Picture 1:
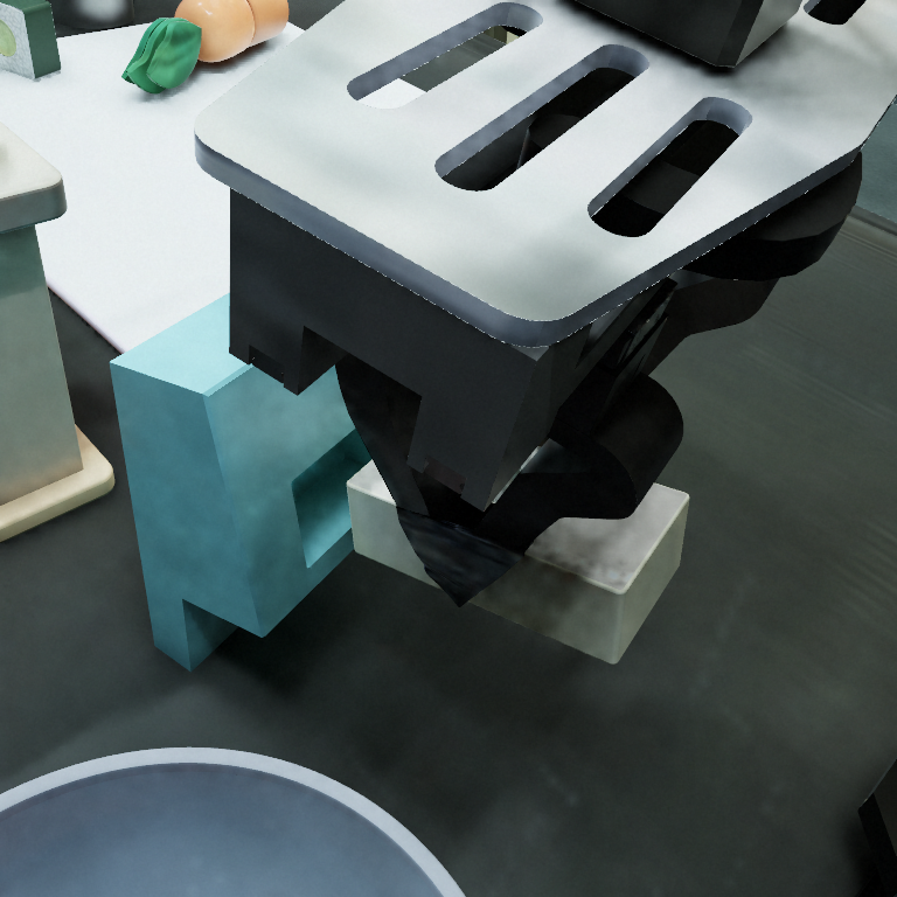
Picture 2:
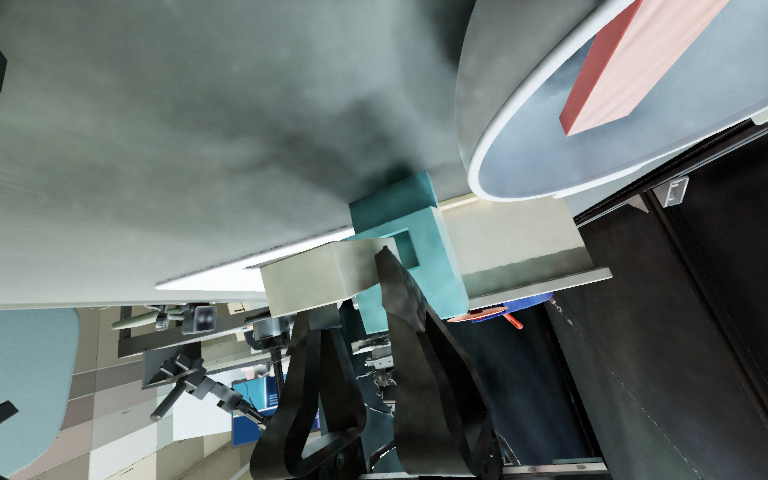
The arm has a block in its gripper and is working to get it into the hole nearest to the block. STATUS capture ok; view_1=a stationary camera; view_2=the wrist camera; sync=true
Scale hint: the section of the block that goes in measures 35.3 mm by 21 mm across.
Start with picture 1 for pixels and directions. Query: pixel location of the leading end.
(390, 478)

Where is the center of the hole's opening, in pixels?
(352, 480)

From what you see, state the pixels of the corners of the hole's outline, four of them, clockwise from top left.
(290, 482), (394, 395), (402, 478), (307, 569)

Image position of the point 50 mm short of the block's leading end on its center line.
(573, 547)

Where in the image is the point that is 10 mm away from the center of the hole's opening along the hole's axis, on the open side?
(384, 492)

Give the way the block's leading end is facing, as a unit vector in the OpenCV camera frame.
[-0.84, -0.29, 0.46]

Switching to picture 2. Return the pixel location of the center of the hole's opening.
(385, 256)

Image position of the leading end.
(373, 261)

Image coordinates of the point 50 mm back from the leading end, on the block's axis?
(328, 273)

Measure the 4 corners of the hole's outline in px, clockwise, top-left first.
(352, 246), (407, 227), (420, 267), (364, 284)

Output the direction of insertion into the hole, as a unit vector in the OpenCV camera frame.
[0.37, -0.05, 0.93]

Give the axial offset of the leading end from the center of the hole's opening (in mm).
8.6 mm

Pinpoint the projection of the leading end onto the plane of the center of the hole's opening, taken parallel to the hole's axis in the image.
(379, 259)

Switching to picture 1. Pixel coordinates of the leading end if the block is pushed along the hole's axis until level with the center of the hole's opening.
(362, 469)

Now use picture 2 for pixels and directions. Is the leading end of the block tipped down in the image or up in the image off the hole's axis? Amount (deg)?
Down, 1 degree

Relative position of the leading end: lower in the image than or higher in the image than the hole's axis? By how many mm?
Lower, 0.5 mm

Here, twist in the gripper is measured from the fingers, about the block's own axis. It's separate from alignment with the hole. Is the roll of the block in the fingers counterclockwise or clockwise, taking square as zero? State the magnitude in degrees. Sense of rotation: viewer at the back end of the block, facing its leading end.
Clockwise, 6 degrees

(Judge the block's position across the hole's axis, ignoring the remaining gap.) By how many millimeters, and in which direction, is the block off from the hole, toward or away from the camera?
4.5 mm away from the camera

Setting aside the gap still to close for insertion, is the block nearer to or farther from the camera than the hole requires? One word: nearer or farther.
farther

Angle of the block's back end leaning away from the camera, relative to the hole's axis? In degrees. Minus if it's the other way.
-1

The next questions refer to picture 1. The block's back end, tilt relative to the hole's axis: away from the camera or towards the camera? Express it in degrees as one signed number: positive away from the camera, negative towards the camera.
0
